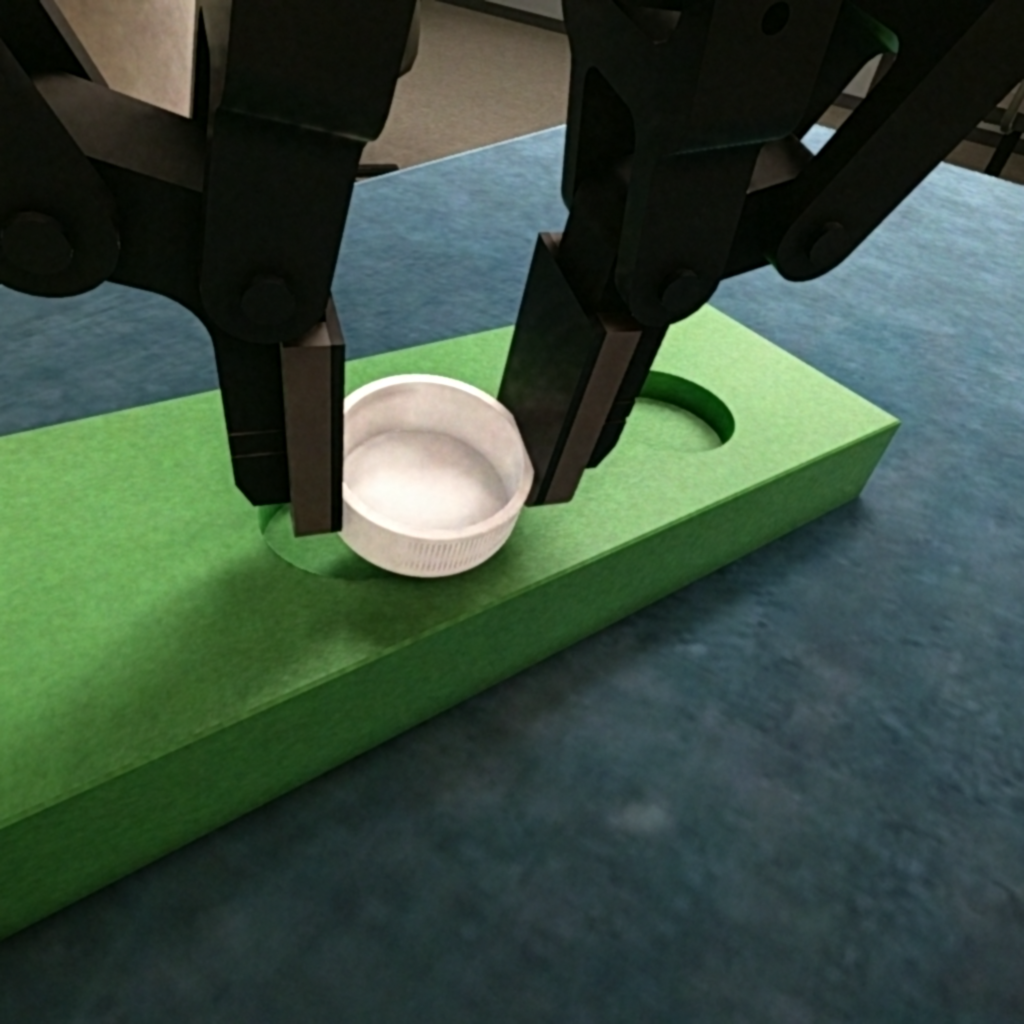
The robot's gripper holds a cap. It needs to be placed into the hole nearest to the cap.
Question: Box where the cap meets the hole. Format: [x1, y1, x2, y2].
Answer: [220, 330, 710, 820]
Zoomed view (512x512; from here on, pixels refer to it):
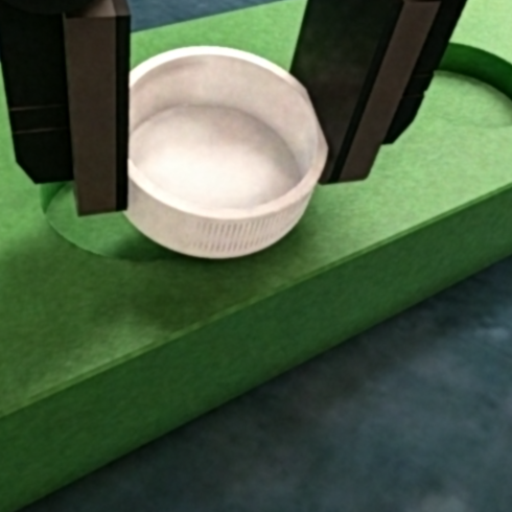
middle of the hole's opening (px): [144, 187]
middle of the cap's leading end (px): [210, 178]
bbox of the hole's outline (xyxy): [39, 126, 243, 260]
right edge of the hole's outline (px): [243, 191]
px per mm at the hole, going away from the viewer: 4.0
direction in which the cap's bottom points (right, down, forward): [-0.21, 0.57, 0.79]
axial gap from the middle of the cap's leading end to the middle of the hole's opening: 6.2 mm
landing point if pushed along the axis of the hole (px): [208, 207]

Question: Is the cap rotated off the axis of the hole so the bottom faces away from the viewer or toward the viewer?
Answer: away

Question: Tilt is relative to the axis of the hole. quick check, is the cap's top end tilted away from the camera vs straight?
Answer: no

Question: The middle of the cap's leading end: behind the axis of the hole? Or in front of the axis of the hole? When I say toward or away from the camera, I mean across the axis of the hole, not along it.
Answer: in front

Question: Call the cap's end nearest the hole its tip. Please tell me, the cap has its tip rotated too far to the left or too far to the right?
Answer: Too far to the left.

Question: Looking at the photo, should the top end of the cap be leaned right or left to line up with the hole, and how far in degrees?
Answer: Left, 3°
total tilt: 14 degrees
